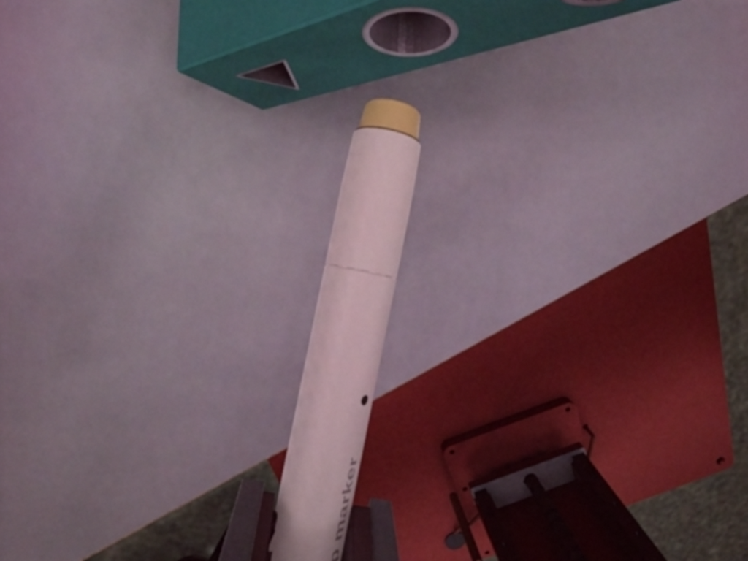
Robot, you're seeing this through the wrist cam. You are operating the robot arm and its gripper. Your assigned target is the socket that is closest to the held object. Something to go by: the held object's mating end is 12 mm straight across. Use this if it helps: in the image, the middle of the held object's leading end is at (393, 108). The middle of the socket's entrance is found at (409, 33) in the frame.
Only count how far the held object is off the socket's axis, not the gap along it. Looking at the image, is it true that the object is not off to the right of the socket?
Yes
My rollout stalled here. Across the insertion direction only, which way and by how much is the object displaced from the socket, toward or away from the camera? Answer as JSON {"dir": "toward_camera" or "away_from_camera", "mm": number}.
{"dir": "away_from_camera", "mm": 3.0}
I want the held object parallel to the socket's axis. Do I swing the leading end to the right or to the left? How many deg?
10° left
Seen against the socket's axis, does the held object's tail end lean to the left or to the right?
left
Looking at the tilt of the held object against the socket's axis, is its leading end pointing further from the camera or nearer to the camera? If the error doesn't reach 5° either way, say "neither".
neither
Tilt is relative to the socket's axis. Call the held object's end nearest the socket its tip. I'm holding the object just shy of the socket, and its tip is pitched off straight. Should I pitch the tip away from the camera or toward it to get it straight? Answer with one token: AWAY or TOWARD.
AWAY
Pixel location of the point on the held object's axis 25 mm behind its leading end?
(364, 254)
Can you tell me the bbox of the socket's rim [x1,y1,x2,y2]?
[369, 11, 450, 53]
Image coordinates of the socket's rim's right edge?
(451, 33)
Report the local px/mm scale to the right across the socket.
6.1
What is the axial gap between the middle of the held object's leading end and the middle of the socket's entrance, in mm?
11.4
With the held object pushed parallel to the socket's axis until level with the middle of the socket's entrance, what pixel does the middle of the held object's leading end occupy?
(394, 43)
